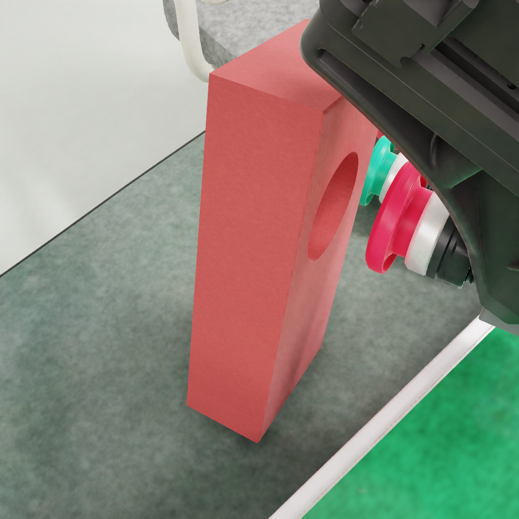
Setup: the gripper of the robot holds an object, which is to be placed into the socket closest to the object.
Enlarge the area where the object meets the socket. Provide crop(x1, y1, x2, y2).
crop(260, 50, 490, 280)
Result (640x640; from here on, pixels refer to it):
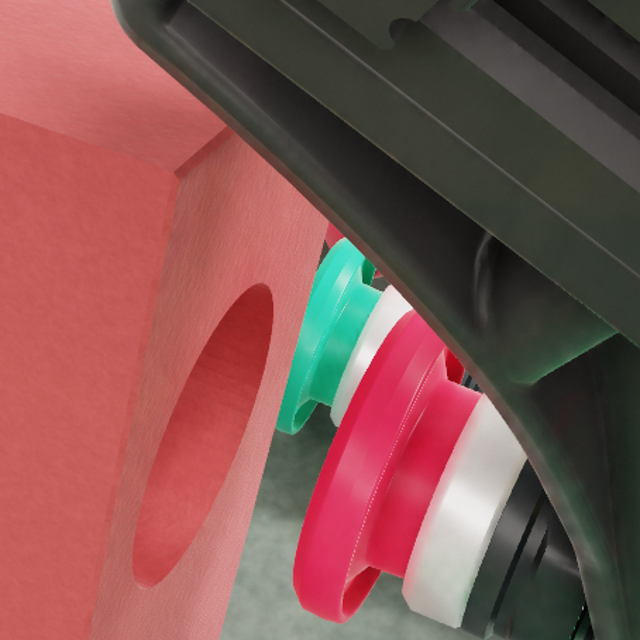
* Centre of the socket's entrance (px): (205, 439)
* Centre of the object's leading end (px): (344, 448)
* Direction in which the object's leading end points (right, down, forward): [-0.87, -0.39, 0.31]
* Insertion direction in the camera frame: [-0.87, -0.38, 0.30]

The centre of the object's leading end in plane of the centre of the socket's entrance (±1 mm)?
No
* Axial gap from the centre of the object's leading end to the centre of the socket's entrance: 16.8 mm
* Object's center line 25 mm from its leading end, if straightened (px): (547, 527)
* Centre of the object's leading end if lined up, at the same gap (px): (331, 488)
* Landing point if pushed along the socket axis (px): (215, 399)

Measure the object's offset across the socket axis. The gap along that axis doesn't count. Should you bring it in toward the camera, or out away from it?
Out away from it

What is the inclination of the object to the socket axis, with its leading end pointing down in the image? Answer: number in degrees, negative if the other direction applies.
-0.3

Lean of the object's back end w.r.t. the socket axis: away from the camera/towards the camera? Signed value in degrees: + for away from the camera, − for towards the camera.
-0.6
